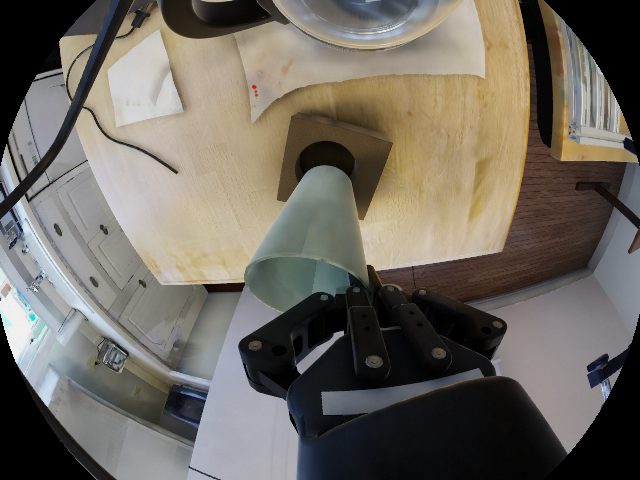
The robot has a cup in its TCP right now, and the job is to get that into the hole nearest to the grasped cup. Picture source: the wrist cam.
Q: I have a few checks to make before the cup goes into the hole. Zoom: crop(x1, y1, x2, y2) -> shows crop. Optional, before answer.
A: crop(170, 100, 400, 330)
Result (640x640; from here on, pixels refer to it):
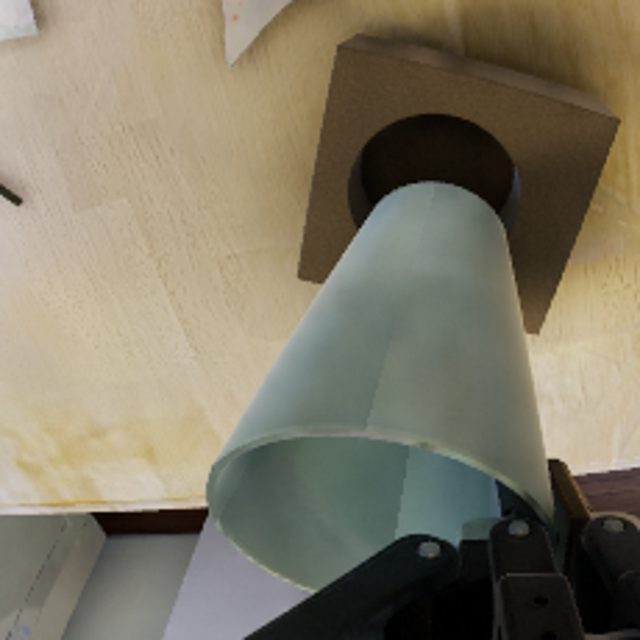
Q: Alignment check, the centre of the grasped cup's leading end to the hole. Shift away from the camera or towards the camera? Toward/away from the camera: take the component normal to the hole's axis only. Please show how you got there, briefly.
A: Leading end at (435, 243), hole at (433, 197)
Gap along the axis ≈ 11.8 mm
Pushed straight in, it lands at (436, 231)
Its miss has a component of 33.5 px away from the camera
Scale that way ≈ 2.35 px/mm
Offset = 33.5 / 2.35 = 14.3 mm
Answer: towards
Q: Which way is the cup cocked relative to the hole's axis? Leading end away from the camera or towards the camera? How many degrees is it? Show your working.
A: If it were straight, the cup would be seen about 24° from end-on
It's seen about 34° from end-on
Its rear end leans 34 - 24 = 10° away from the camera, so its leading end points towards the camera
Answer: towards, 10°
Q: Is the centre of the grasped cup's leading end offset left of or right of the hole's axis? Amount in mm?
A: right, 2.7 mm
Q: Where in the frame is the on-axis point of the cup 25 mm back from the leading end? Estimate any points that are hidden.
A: (427, 282)
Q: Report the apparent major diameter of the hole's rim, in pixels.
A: 173 px
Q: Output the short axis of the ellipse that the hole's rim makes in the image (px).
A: 159 px
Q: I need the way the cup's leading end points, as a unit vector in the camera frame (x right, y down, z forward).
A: [0.13, -0.73, 0.67]
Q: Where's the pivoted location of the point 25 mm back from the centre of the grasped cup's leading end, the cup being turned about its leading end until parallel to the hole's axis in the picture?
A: (432, 272)
